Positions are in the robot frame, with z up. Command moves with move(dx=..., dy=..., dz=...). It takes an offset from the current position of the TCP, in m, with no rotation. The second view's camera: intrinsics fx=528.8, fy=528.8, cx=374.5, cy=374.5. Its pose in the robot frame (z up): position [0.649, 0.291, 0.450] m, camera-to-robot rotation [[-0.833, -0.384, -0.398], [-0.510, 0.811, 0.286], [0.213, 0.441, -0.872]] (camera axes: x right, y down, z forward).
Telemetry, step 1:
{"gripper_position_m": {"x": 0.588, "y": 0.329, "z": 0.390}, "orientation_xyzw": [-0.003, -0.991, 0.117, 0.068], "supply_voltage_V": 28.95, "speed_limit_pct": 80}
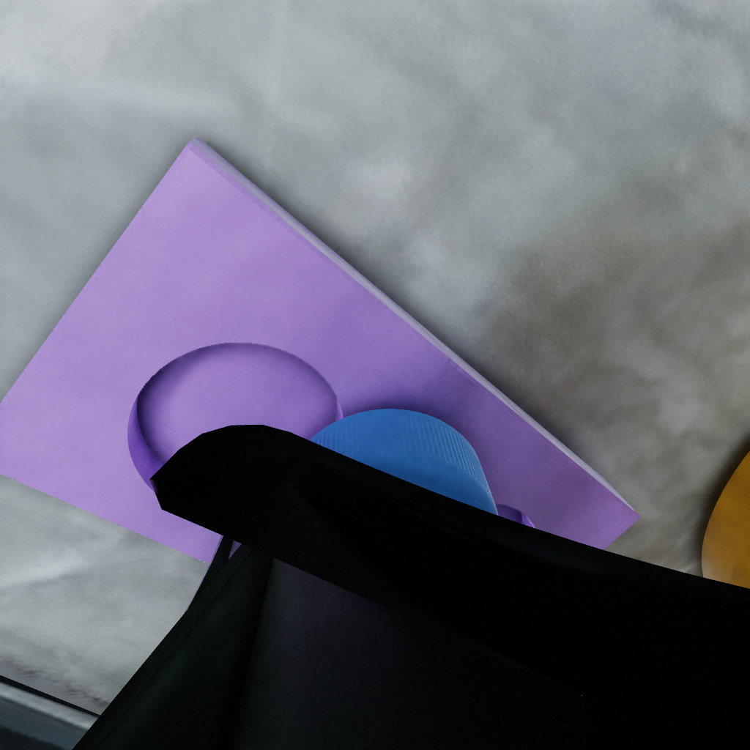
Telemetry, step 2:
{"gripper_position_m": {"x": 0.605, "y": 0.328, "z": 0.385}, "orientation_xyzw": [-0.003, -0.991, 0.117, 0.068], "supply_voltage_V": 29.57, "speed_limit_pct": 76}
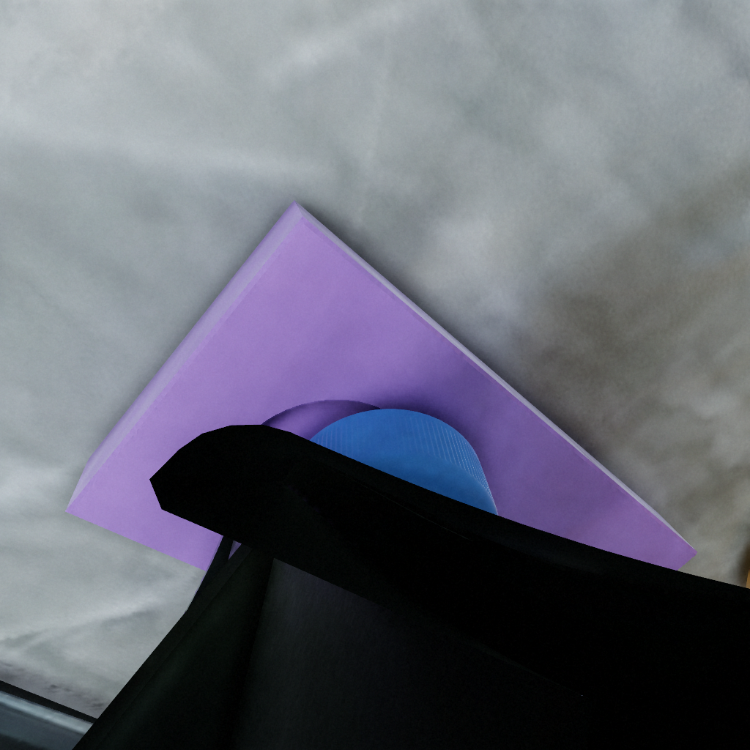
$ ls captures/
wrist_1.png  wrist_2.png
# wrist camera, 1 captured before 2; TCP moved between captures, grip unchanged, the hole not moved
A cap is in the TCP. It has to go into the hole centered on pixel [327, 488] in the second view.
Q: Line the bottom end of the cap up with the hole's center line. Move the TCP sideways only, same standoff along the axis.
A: move(dx=0.008, dy=0.005, dz=0.000)
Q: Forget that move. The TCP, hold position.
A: move(dx=0.000, dy=0.000, dz=0.000)
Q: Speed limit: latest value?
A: 76%
